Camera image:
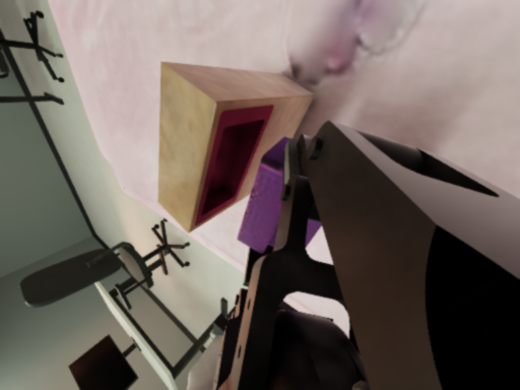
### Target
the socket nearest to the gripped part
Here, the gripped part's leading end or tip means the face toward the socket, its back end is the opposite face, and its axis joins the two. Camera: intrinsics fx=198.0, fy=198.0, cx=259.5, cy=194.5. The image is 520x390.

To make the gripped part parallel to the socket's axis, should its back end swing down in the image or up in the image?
Down
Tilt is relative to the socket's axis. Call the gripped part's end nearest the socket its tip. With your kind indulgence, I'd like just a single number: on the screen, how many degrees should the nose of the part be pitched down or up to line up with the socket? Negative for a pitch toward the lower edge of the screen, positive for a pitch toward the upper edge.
+12°
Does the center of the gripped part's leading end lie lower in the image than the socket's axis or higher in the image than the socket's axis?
Higher
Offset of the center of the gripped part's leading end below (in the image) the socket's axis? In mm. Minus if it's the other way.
-1.6
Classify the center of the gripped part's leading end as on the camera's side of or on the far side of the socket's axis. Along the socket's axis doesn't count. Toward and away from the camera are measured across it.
Far side
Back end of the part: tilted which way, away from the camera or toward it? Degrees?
Away from the camera, 4°
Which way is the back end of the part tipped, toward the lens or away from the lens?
Away from the lens
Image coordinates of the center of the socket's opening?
(230, 171)
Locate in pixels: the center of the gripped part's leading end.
(259, 191)
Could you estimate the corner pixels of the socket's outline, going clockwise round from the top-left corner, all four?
(223, 127), (265, 118), (234, 196), (201, 216)
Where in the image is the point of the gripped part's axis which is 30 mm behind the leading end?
(304, 215)
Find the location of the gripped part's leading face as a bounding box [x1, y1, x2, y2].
[236, 135, 285, 240]
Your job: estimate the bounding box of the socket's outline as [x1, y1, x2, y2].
[201, 118, 265, 216]
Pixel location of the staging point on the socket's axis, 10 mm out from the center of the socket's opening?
(242, 181)
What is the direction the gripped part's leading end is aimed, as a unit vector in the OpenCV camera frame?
[-0.87, -0.46, 0.18]
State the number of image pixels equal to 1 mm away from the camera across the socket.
0.7
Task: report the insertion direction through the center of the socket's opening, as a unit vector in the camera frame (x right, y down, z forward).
[-0.74, -0.62, 0.25]
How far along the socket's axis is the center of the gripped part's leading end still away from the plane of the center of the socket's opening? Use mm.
21.0 mm
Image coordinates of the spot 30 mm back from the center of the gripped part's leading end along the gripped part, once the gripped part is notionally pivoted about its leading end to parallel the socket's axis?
(298, 224)
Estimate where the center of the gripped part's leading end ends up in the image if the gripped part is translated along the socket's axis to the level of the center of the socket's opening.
(234, 170)
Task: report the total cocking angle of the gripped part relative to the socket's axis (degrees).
13°
